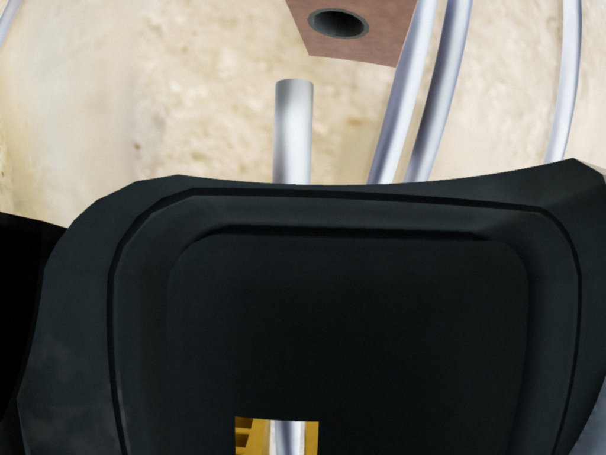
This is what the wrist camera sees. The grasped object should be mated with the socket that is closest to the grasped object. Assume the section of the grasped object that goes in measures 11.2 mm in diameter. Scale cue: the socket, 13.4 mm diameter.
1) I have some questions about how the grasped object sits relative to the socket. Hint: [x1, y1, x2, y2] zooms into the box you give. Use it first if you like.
[180, 0, 470, 290]
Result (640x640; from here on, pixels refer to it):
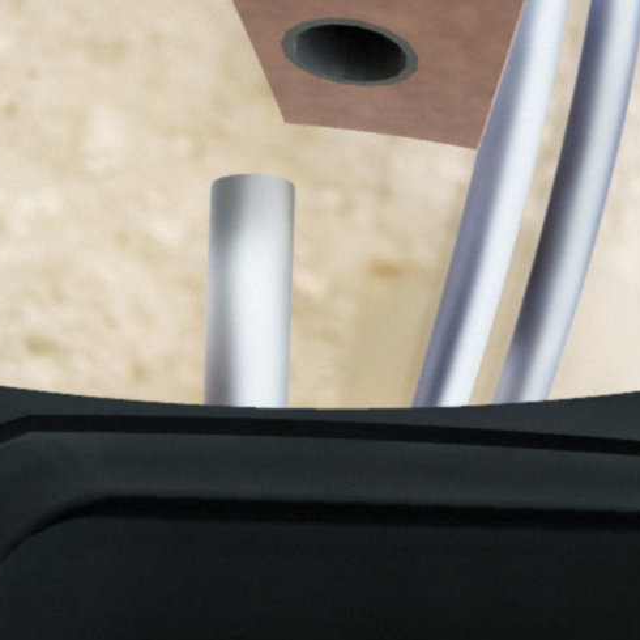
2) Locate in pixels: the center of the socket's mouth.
(349, 54)
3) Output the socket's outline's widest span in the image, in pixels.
116 px
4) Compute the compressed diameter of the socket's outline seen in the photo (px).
55 px
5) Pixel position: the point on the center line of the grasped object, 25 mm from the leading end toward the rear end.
(246, 368)
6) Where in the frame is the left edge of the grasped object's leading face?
(210, 185)
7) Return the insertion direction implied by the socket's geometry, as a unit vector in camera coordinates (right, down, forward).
[0.17, -0.97, -0.18]
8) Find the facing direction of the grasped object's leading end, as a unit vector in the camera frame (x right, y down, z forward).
[0.03, -0.98, -0.20]
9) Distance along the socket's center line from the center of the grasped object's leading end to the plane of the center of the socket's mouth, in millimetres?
14.8 mm
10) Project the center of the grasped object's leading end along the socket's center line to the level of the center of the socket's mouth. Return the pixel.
(271, 92)
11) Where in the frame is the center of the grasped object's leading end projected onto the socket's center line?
(331, 161)
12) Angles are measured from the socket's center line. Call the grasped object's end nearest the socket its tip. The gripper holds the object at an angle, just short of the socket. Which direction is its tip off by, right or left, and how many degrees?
Left, 8 degrees
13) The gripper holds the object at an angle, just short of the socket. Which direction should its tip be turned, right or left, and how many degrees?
Right, 8 degrees
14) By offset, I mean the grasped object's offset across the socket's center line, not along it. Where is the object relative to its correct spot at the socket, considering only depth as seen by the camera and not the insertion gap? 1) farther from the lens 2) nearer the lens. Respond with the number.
1
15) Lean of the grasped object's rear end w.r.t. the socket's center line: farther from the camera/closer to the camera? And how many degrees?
farther, 1°
